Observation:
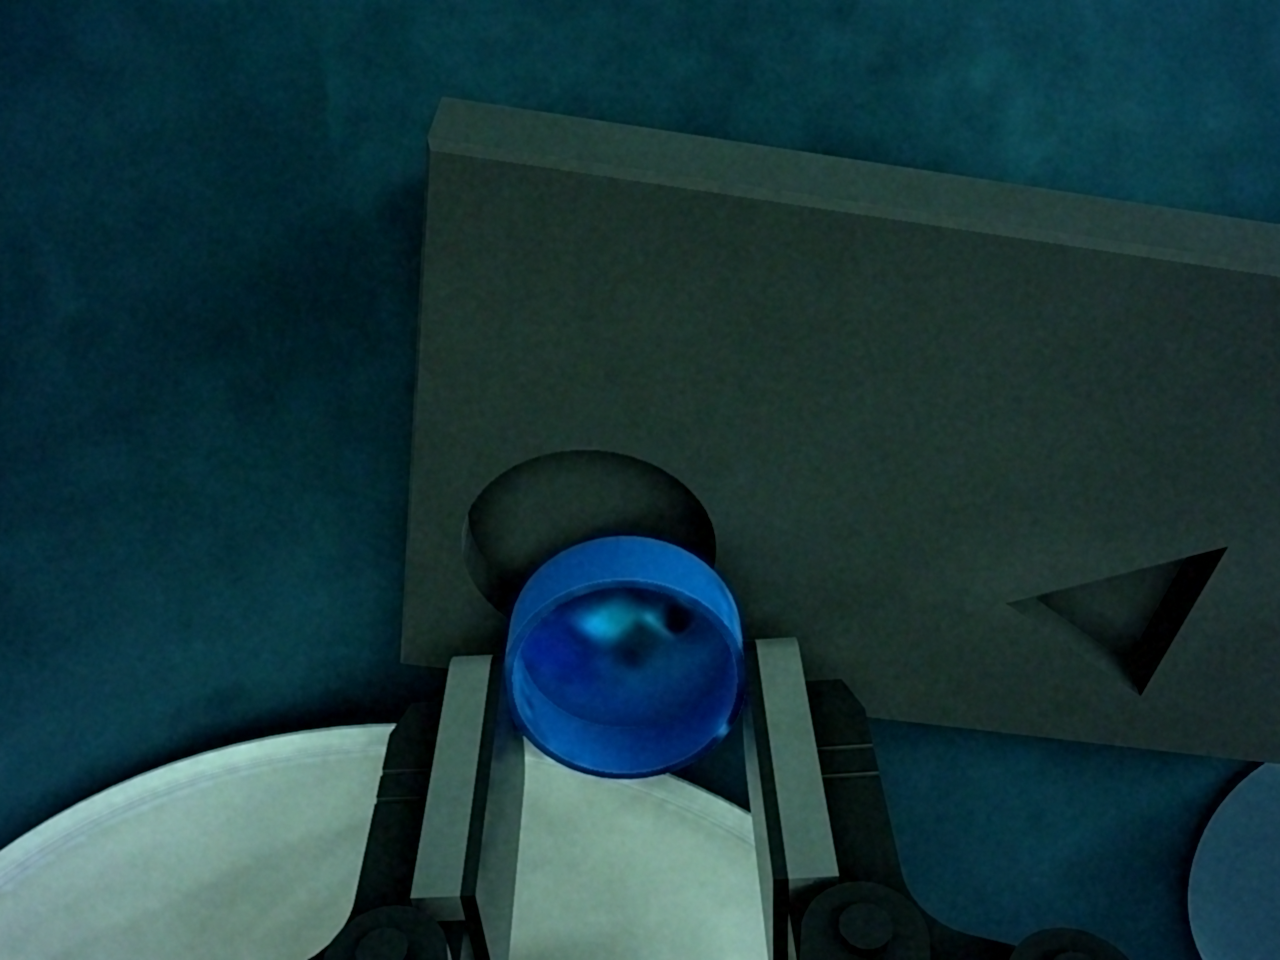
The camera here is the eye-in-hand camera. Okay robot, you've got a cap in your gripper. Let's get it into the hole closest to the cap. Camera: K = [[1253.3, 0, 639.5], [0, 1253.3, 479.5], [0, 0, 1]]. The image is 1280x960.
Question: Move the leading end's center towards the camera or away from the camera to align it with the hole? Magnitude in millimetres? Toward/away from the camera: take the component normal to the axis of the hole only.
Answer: Towards, 9.7 mm

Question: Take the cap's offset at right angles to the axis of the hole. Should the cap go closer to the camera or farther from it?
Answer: Closer
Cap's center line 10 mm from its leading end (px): (625, 680)
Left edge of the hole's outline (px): (461, 545)
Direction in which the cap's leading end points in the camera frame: [-0.01, -0.44, 0.90]

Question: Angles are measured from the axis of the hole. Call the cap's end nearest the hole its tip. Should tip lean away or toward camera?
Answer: toward

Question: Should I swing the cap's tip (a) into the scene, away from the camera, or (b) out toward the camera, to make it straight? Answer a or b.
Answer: b
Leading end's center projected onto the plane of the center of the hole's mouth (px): (626, 607)
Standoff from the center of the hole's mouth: 5.2 mm
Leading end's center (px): (625, 635)
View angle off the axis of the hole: 41°

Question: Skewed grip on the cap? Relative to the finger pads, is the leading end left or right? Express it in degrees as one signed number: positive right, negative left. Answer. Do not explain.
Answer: 0
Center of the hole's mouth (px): (588, 551)
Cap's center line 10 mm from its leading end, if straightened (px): (623, 693)
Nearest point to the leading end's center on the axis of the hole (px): (587, 579)
